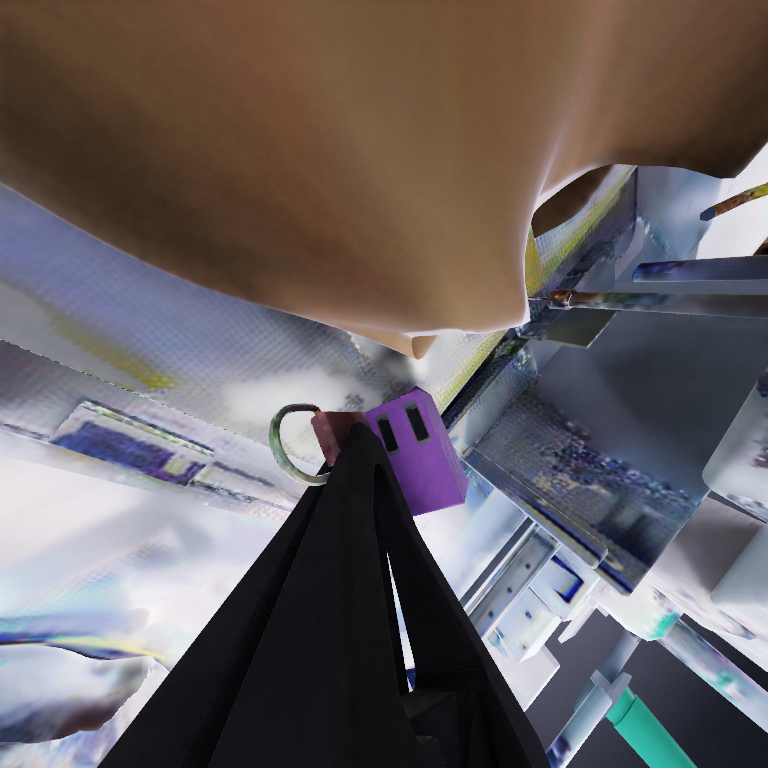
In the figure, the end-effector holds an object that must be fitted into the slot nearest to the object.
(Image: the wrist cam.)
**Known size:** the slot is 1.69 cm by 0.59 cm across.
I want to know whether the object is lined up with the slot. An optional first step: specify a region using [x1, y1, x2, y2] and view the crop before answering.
[220, 320, 430, 530]
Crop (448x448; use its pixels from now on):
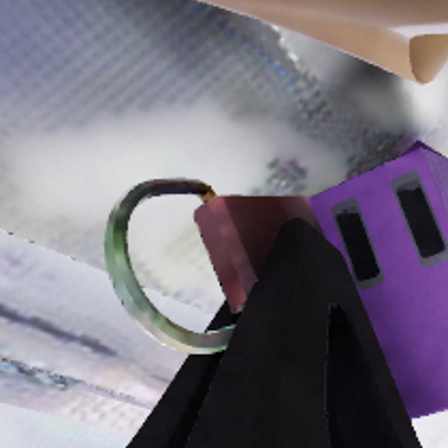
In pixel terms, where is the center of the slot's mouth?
(357, 243)
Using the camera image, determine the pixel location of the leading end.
(314, 235)
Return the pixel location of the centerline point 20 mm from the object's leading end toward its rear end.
(256, 247)
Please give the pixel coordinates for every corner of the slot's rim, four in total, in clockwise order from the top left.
(334, 213), (355, 204), (381, 274), (358, 282)
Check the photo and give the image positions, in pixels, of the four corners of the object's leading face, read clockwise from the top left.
(288, 205), (307, 193), (343, 268), (322, 280)
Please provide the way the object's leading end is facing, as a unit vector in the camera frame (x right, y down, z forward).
[0.39, 0.10, 0.92]
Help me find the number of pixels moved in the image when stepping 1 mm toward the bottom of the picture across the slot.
4.4
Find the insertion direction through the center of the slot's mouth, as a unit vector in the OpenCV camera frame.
[0.39, 0.13, 0.91]
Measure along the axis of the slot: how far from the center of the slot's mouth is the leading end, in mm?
21 mm
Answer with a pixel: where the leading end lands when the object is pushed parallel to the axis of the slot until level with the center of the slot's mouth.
(356, 230)
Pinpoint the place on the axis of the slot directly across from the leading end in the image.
(315, 251)
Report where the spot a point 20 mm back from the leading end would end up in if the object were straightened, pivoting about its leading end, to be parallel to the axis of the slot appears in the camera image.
(256, 243)
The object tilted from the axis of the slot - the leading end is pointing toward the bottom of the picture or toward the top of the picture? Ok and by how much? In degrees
up, 1°
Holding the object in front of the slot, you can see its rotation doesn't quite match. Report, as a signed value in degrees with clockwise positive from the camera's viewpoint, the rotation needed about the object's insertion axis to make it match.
+7 degrees
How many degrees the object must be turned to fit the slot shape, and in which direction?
7° clockwise
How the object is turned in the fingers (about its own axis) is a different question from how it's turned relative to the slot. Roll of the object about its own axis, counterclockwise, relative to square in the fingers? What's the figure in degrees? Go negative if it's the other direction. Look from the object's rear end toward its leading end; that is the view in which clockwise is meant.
7
